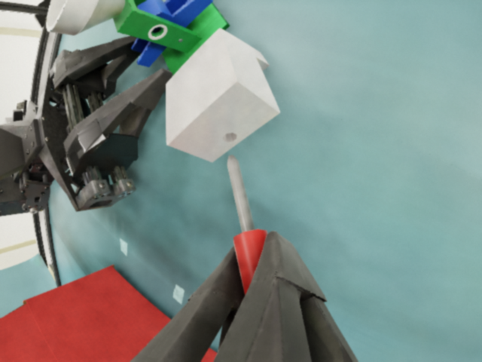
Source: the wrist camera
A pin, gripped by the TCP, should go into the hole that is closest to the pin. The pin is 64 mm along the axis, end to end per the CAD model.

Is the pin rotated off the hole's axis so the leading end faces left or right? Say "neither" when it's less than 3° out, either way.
neither
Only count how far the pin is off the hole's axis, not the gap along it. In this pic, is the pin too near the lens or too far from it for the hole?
Too far
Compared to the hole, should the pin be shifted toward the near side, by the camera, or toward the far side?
Toward the near side, 4.4 mm.
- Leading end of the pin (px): (231, 156)
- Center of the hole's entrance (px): (229, 137)
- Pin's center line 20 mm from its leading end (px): (240, 194)
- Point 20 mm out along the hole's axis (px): (238, 174)
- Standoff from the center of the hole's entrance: 7.2 mm
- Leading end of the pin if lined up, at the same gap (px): (232, 150)
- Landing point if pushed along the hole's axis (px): (228, 143)
